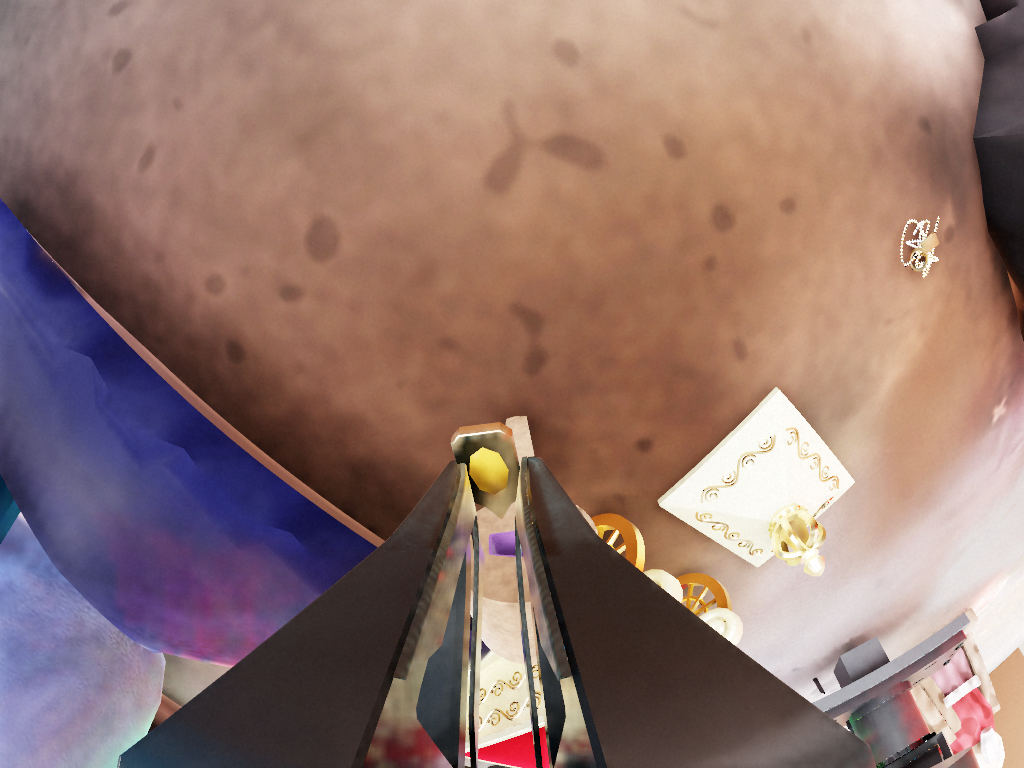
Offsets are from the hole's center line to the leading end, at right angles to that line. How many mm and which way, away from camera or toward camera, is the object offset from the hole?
12.3 mm toward the camera.

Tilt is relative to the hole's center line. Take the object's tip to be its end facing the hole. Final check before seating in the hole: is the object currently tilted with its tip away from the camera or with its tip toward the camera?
It is tilted with its tip 3.4° away from the camera.

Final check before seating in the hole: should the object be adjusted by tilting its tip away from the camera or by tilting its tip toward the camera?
It should be adjusted by tilting its tip 3.4° toward the camera.

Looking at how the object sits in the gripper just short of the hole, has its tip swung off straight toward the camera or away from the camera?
Its tip has swung 3.4° away from the camera.

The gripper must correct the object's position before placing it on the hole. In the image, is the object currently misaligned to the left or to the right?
To the left

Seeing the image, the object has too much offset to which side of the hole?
The left
